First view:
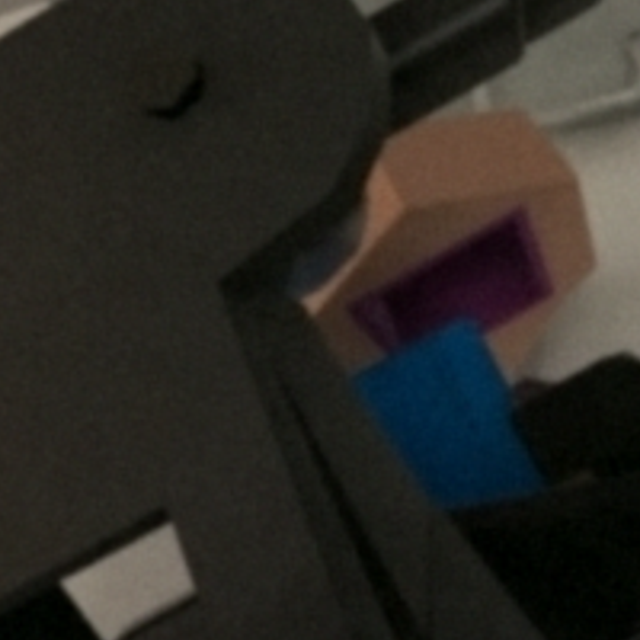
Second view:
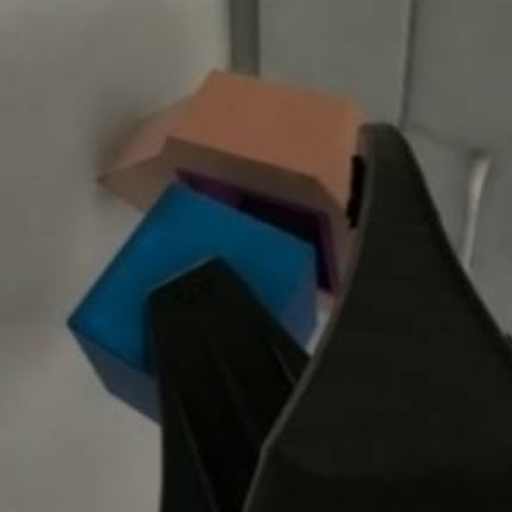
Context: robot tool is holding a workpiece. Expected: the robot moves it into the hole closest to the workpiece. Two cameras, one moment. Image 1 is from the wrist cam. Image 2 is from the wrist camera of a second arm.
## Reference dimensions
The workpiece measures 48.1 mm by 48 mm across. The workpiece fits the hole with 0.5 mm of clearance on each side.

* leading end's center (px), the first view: (404, 386)
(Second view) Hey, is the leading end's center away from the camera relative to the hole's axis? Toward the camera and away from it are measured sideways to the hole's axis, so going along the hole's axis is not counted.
no
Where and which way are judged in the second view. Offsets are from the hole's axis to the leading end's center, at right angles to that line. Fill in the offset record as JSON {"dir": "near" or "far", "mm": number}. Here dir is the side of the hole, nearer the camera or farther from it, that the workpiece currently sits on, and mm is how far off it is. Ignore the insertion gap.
{"dir": "near", "mm": 26.2}
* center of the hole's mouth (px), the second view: (260, 235)
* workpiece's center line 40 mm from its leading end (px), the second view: (173, 375)
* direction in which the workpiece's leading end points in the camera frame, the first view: [-0.40, -0.72, 0.57]
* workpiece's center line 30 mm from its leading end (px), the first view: (451, 491)
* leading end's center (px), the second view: (247, 253)
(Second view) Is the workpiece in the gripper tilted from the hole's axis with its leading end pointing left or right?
right
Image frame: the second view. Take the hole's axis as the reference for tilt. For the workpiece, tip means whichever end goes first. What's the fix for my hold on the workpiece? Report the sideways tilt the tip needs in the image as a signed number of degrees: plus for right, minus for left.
-5°
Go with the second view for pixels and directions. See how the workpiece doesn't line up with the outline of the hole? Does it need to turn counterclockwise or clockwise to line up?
counterclockwise
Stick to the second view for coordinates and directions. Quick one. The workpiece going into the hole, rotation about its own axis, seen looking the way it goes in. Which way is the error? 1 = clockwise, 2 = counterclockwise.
1
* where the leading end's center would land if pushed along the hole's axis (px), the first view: (380, 330)
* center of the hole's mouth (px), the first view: (460, 300)
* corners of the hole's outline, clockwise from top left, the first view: (360, 307), (514, 218), (543, 295), (415, 369)
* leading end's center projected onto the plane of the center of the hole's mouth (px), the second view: (272, 202)
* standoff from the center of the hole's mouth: 19.3 mm
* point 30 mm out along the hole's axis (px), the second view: (222, 313)
